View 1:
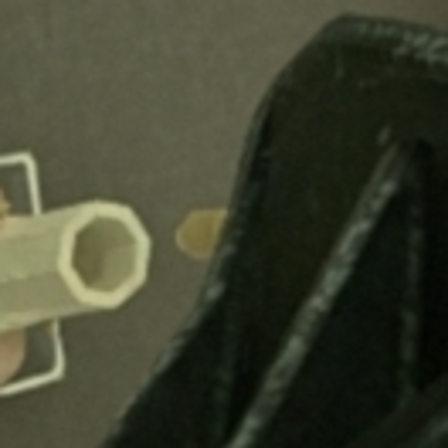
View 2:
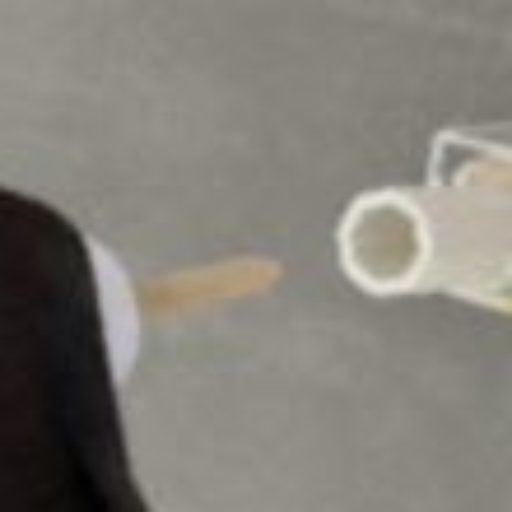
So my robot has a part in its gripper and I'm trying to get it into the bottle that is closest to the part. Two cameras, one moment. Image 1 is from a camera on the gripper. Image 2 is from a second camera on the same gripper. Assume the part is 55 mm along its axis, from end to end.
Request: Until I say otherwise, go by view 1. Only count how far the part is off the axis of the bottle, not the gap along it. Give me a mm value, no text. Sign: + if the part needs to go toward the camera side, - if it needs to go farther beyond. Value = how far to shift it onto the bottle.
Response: -2
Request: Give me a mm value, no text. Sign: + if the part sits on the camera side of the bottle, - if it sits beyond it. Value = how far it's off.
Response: 2
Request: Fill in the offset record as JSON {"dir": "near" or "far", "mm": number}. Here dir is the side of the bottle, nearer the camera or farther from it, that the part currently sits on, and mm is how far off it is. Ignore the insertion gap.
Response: {"dir": "near", "mm": 2}
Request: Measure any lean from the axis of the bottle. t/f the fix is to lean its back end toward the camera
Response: false
